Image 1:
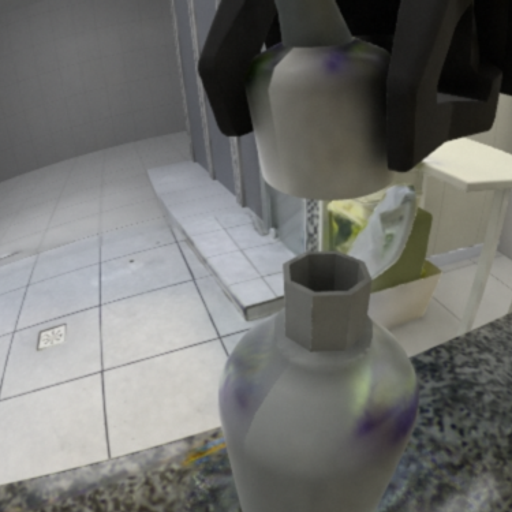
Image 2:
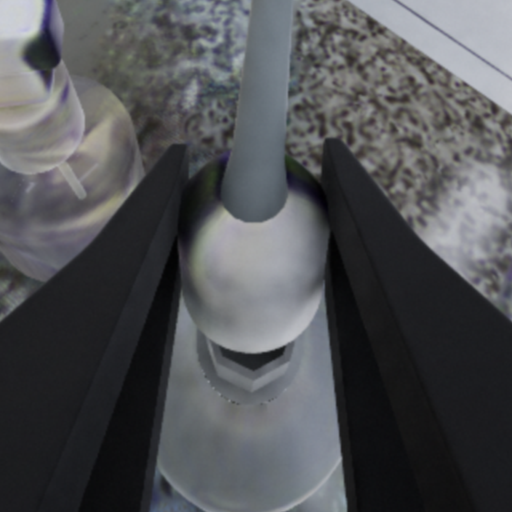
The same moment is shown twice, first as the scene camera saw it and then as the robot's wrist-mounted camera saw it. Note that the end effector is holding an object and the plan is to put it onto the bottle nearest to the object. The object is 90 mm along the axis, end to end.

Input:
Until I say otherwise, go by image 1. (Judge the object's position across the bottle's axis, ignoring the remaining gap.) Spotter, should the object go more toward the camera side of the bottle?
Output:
No
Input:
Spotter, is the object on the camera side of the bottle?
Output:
Yes
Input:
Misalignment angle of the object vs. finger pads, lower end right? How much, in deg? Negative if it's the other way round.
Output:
0
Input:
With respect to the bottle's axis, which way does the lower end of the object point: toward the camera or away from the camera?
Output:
Away
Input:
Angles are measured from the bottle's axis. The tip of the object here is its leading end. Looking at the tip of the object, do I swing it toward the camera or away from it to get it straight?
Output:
Toward
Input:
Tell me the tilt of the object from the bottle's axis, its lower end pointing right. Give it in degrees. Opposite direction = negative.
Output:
3
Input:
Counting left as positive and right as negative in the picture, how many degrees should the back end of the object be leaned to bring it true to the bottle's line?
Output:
-3°
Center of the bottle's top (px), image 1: (326, 271)
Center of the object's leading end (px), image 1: (329, 163)
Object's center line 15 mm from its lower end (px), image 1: (323, 85)
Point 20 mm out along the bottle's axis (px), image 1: (328, 182)
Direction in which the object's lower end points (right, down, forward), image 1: [0.18, 0.60, 0.78]
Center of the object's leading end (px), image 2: (252, 274)
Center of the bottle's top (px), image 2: (252, 319)
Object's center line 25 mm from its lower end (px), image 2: (254, 184)
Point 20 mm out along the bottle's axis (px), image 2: (255, 291)
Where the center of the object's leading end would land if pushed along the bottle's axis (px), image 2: (249, 309)
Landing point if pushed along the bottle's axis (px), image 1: (327, 275)
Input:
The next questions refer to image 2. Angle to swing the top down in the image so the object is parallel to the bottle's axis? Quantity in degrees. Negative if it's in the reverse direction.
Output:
14
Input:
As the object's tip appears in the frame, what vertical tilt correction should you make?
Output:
Tip tilted up
